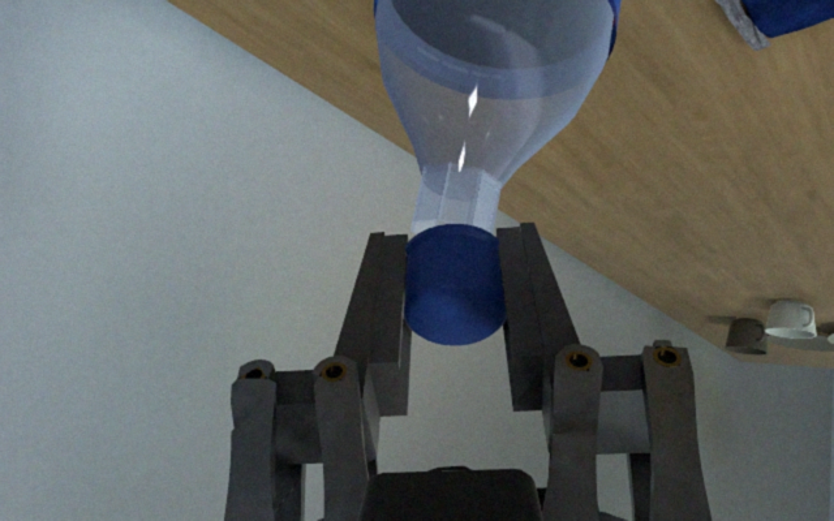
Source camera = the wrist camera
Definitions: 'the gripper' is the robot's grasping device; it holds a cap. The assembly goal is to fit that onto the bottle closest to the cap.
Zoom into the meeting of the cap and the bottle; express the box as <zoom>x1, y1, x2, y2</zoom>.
<zoom>350, 180, 560, 390</zoom>
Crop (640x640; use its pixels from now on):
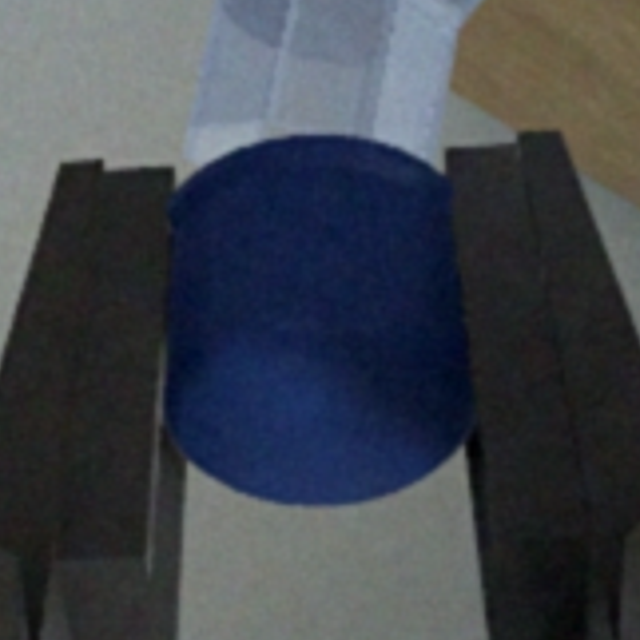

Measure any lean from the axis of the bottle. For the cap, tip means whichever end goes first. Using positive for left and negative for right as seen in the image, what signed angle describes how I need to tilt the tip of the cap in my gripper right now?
-9.5°

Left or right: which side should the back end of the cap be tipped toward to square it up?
Left

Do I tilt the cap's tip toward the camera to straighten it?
Yes.

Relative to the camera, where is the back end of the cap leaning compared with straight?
Toward the camera

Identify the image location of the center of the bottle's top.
[302, 167]

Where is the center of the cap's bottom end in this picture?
[314, 251]

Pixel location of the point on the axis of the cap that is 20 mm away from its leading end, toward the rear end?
[319, 401]

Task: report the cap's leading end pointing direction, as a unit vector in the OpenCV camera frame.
[0.01, -0.73, 0.68]

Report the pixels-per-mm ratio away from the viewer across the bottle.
2.8

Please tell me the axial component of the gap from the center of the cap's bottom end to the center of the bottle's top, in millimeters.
9.1 mm

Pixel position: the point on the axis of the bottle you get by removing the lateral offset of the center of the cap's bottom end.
[286, 248]

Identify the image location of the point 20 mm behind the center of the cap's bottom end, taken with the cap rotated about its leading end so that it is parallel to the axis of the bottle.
[277, 436]

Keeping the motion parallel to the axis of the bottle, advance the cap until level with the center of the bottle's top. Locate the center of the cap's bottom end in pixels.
[330, 170]

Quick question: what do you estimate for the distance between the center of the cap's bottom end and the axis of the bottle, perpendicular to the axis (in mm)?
3.1 mm
